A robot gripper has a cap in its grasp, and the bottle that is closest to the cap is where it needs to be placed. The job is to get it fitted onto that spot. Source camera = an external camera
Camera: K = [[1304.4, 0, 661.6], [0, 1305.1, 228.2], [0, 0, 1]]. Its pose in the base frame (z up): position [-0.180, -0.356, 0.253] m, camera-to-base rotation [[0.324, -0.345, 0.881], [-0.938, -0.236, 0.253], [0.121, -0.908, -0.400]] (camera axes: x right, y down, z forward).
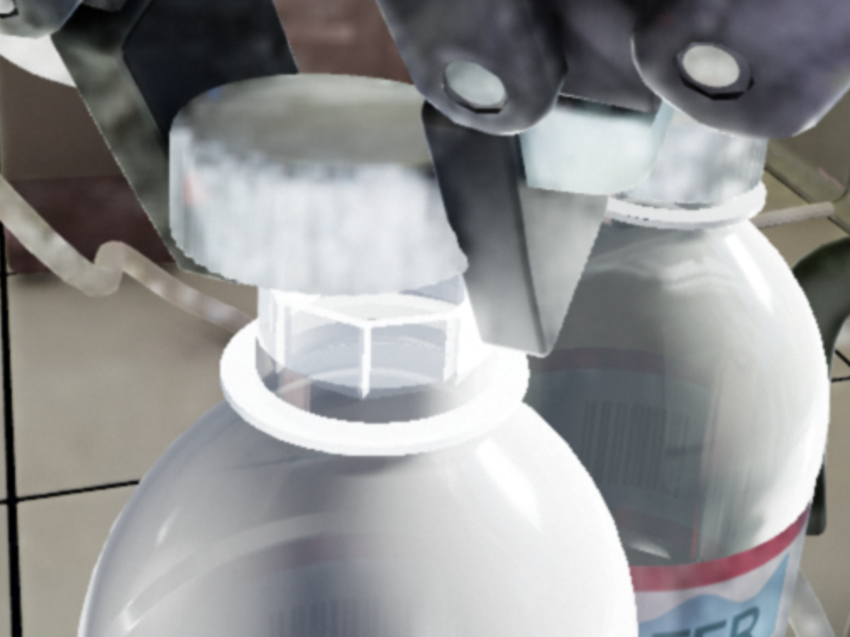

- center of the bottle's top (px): x=381, y=270
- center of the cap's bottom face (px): x=335, y=228
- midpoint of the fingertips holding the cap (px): x=401, y=240
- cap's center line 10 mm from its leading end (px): x=339, y=130
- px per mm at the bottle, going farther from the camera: 4.3
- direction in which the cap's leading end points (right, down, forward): [-0.13, 0.92, 0.38]
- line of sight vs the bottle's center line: 64 degrees
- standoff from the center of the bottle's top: 7.1 mm
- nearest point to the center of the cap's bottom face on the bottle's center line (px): x=384, y=207
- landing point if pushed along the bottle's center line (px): x=334, y=294

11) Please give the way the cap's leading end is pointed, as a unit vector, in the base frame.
[-0.02, 0.00, -1.00]

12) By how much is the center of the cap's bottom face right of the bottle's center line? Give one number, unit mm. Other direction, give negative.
-4.6

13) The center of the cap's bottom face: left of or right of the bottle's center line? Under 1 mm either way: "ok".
left

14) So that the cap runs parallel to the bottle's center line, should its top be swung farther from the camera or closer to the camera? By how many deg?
closer, 1 degree

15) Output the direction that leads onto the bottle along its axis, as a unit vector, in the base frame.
[0.00, 0.00, -1.00]

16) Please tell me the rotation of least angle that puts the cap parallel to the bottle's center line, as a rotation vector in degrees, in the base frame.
[0, -1, 0]

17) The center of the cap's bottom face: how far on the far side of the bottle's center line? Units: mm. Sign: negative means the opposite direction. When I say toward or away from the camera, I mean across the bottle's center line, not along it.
-5.4

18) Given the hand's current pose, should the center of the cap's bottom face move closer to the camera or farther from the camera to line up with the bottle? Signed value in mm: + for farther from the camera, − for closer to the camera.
+5.4
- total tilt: 1 degree
